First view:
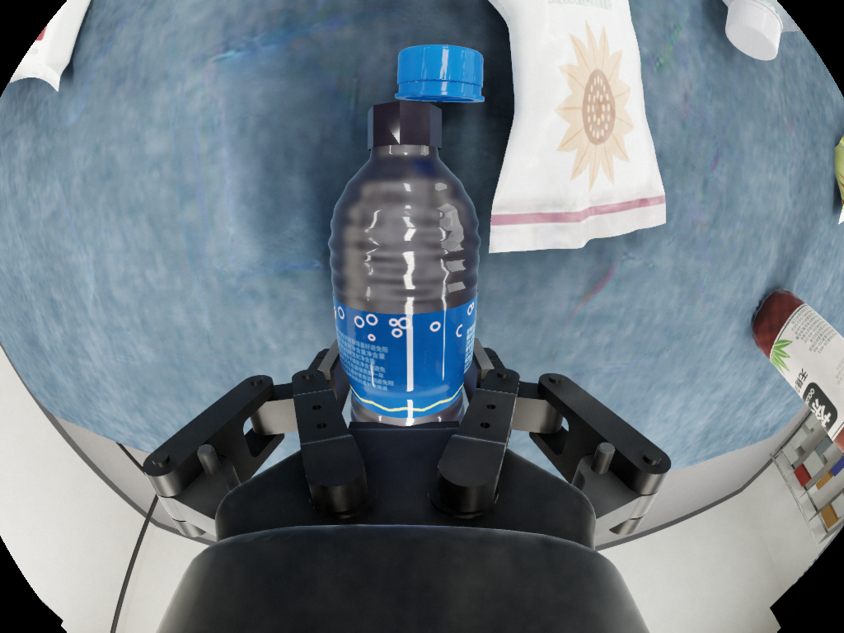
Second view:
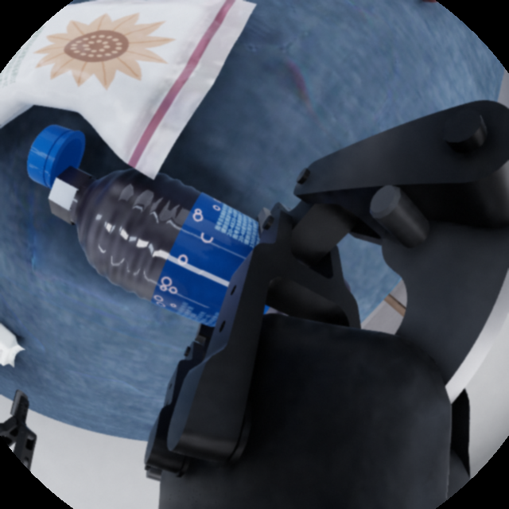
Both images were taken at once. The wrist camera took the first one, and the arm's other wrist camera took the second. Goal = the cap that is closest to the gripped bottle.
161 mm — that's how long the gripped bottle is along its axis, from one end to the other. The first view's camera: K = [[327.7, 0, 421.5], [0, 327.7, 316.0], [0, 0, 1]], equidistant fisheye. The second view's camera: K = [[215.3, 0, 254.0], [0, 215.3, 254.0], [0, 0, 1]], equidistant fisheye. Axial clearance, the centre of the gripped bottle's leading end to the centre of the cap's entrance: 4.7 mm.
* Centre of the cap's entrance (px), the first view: (439, 98)
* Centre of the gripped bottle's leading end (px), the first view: (404, 109)
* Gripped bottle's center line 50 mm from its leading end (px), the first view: (404, 244)
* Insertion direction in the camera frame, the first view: [0.02, -0.83, -0.55]
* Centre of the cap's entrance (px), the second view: (68, 162)
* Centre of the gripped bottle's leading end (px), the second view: (65, 190)
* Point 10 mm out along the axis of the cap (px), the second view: (83, 168)
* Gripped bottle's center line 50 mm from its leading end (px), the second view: (143, 231)
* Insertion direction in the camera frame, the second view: [-0.81, -0.34, -0.48]
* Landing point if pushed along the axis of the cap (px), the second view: (58, 187)
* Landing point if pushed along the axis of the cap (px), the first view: (404, 97)

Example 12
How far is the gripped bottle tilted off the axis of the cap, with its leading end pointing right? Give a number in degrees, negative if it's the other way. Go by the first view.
-1

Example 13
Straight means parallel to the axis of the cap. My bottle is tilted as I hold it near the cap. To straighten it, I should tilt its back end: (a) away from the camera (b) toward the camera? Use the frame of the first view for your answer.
a

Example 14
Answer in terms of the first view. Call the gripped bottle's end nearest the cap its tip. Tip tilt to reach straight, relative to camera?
11° toward the camera.

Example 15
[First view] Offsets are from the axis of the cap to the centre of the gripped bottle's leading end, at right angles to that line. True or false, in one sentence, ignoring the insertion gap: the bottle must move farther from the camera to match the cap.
True, it must move farther from the camera.

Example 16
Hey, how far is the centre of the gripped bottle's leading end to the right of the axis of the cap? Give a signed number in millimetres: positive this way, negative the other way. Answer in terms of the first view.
-12.6

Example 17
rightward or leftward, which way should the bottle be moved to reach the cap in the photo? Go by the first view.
rightward

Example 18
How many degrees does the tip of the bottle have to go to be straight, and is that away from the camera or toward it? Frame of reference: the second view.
10°, toward the camera

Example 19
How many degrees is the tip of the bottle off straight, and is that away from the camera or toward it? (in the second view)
10°, away from the camera
